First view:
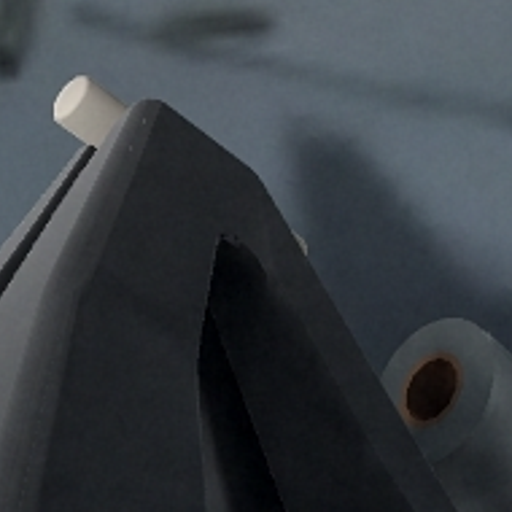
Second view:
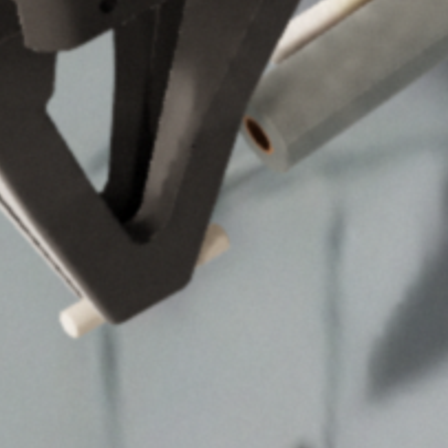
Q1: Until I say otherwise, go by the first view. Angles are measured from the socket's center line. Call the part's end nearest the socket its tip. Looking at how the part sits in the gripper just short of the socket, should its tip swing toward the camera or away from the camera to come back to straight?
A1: Its tip should swing 5° toward the camera.

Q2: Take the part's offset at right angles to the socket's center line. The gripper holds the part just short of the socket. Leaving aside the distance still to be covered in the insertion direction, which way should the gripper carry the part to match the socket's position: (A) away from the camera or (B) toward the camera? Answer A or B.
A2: B

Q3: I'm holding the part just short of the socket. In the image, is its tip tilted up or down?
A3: Up

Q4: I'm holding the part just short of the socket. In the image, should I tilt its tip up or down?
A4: Down

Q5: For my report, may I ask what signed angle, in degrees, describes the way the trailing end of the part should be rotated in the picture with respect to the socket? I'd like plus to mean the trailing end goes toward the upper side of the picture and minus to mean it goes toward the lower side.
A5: +3°
